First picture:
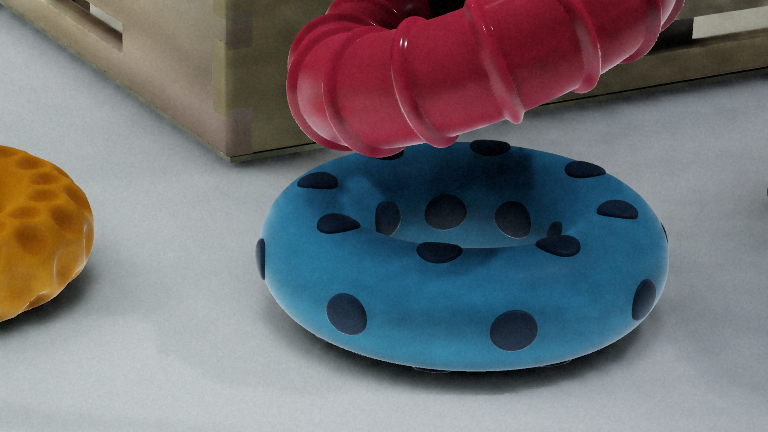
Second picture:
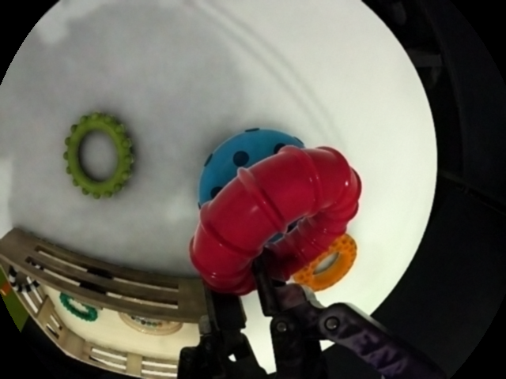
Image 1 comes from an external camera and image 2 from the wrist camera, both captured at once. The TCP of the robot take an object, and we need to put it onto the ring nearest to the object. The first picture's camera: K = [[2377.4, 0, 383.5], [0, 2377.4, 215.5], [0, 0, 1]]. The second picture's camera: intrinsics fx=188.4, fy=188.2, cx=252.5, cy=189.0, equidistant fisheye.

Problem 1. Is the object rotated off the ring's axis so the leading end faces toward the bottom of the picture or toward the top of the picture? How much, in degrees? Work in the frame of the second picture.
19° up
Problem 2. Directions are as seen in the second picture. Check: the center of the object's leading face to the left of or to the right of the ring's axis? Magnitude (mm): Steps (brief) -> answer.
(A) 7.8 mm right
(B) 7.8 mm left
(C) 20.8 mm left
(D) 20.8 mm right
Leading end at (270, 213), ring at (268, 200)
Gap along the axis ≈ 25.7 mm
Pushed straight on, it lands at (258, 196)
Its miss has a component of 10.9 px to the left
Scale that way ≈ 1.39 px/mm
Offset = 10.9 / 1.39 = 7.8 mm
So: B
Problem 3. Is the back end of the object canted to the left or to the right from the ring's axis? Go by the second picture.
right
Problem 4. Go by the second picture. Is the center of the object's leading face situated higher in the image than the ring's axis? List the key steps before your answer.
Leading end at (270, 213), ring at (268, 200)
Gap along the axis ≈ 25.7 mm
Pushed straight on, it lands at (258, 196)
Its miss has a component of 5.1 px toward the top of the picture
Scale that way ≈ 1.33 px/mm
Offset = 5.1 / 1.33 = 3.8 mm
So: yes
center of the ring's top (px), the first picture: (467, 191)
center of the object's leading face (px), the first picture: (505, 84)
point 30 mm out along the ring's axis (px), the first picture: (471, 69)
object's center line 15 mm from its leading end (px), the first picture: (482, 25)
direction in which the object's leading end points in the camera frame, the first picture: [0.37, 0.89, 0.28]
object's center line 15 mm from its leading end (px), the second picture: (284, 233)
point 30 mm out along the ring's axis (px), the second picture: (285, 221)
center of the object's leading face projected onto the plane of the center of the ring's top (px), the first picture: (501, 188)
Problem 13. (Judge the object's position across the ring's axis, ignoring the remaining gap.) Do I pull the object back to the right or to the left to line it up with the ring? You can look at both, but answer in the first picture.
left
